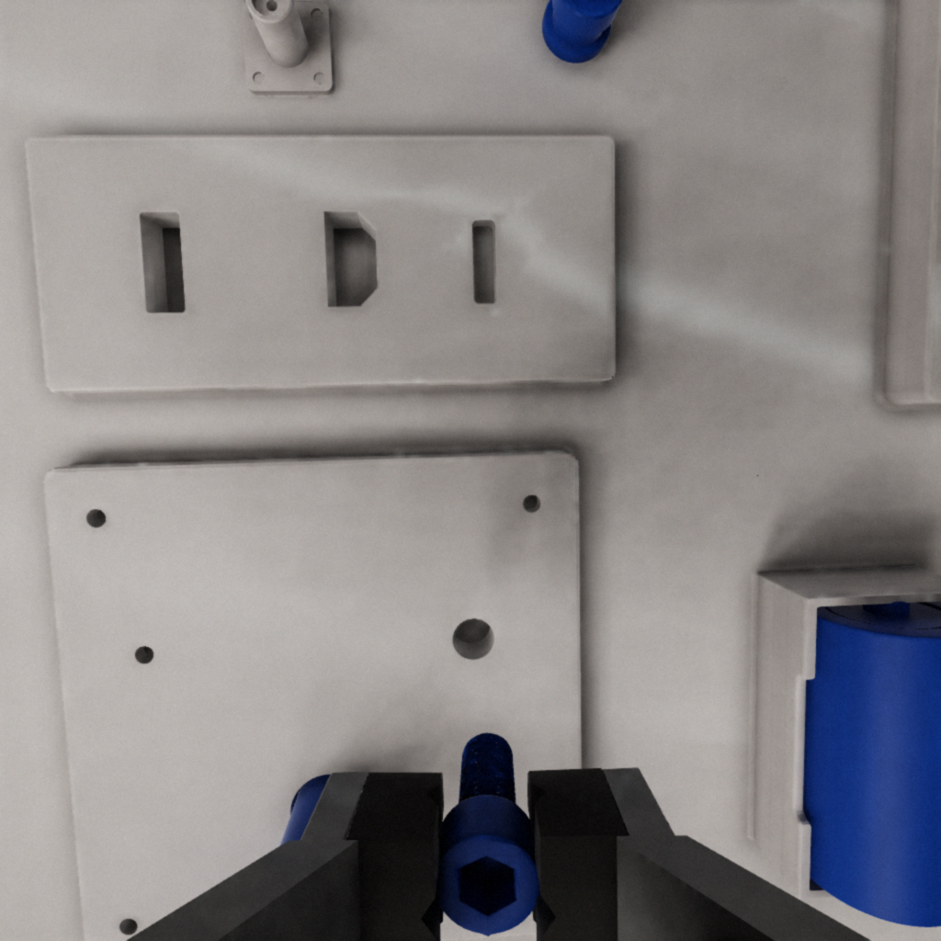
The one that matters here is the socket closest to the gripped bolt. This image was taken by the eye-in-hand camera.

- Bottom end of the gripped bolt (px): (487, 755)
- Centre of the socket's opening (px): (473, 639)
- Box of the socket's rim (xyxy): [453, 619, 494, 659]
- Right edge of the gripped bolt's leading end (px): (512, 751)
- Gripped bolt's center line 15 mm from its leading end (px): (487, 813)
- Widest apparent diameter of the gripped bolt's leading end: 50 px
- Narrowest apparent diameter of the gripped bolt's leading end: 47 px
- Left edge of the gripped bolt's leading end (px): (462, 758)
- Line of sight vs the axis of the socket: 21°
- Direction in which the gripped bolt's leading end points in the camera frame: [0.03, -0.09, 1.00]
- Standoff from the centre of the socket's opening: 34.9 mm
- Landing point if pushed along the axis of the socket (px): (473, 667)
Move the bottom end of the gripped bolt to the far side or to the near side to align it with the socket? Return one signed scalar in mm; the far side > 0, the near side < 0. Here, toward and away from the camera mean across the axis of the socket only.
-6.3
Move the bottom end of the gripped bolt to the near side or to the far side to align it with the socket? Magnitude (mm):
6.3 mm to the near side
